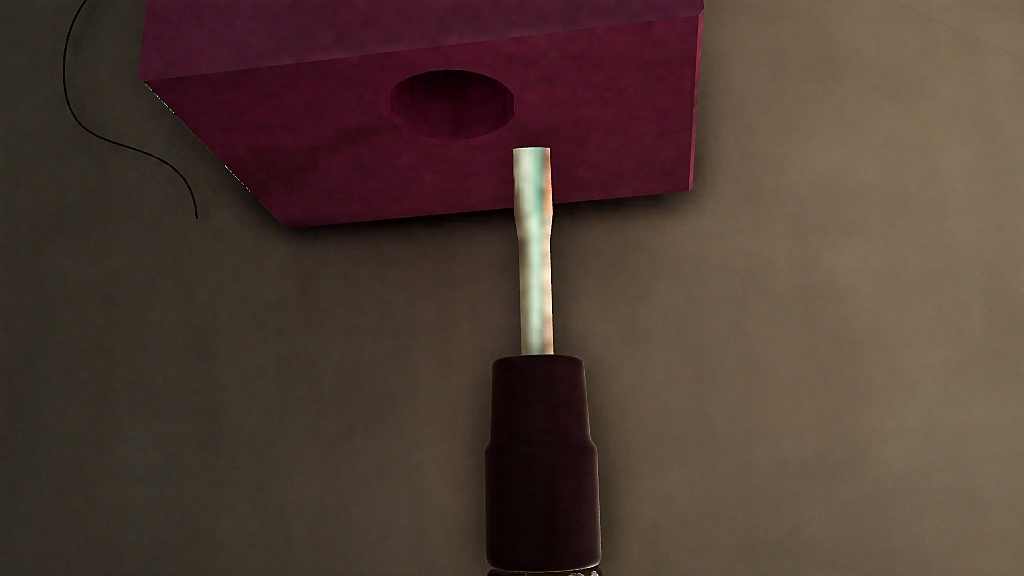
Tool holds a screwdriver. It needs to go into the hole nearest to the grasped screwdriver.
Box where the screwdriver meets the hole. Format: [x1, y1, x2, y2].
[250, 10, 810, 570]
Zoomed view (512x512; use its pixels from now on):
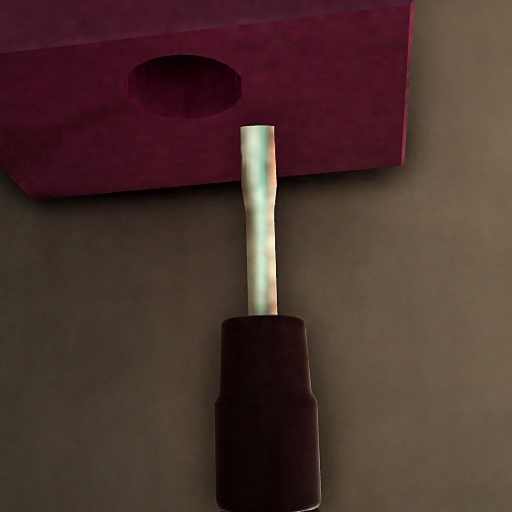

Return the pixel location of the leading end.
(257, 126)

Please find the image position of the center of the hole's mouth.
(184, 88)

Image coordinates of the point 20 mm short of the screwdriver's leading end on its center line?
(262, 300)

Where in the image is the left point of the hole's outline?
(123, 89)

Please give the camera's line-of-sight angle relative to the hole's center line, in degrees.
58

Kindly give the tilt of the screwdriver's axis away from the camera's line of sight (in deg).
71

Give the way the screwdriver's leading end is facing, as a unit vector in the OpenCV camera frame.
[-0.02, -0.98, 0.18]

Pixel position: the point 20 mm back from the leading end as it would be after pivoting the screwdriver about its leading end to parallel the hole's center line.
(263, 293)

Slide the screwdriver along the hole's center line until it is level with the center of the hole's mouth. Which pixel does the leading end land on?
(254, 62)

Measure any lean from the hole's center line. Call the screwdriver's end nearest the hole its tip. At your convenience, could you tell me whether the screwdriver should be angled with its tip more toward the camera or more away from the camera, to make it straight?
Away

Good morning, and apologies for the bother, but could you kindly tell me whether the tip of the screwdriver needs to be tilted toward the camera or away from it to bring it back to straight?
Away

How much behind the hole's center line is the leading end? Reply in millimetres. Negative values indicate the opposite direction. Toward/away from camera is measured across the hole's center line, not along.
-5.5

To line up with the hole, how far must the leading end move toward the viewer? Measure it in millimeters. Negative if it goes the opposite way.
-5.5

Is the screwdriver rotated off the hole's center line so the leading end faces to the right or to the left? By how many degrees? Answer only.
0°
